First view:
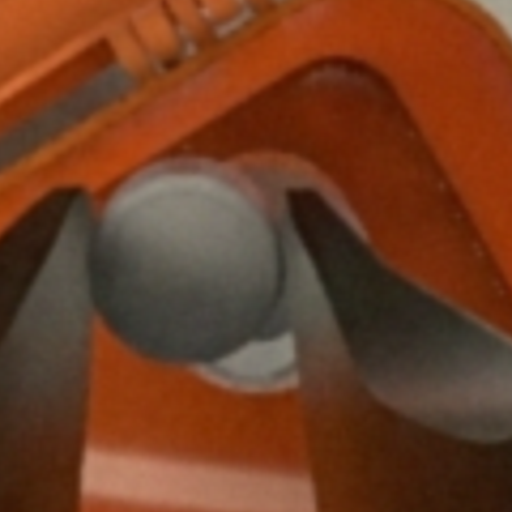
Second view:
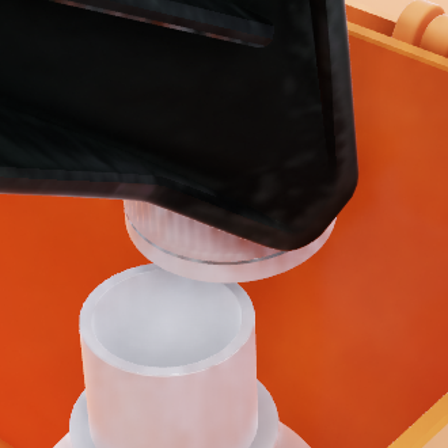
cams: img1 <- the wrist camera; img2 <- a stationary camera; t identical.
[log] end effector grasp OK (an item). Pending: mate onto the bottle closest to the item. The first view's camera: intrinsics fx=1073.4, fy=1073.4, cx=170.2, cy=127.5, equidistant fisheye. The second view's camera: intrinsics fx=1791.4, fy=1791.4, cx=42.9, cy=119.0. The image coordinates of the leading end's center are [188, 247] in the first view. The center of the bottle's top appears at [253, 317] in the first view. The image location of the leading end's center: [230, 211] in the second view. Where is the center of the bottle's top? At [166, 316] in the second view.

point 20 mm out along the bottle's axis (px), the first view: [248, 345]
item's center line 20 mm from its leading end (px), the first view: [184, 272]
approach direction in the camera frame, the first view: [0.11, -0.02, 0.99]
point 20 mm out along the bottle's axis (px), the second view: [158, 192]
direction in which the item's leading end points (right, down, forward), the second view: [0.11, 0.79, 0.61]
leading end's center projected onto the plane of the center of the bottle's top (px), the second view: [231, 251]
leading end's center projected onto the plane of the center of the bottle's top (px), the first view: [192, 241]

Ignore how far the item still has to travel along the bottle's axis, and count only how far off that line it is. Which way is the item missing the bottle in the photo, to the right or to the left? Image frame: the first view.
It's missing it to the left.

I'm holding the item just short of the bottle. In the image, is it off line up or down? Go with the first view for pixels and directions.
up

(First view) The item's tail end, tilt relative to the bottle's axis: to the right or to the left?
right

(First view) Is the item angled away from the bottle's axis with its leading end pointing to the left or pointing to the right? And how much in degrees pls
left, 4°

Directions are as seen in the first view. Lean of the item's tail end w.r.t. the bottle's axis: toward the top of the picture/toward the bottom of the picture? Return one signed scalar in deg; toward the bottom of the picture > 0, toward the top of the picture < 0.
2

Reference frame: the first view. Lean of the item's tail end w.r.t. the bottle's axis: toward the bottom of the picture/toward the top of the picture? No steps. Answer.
down
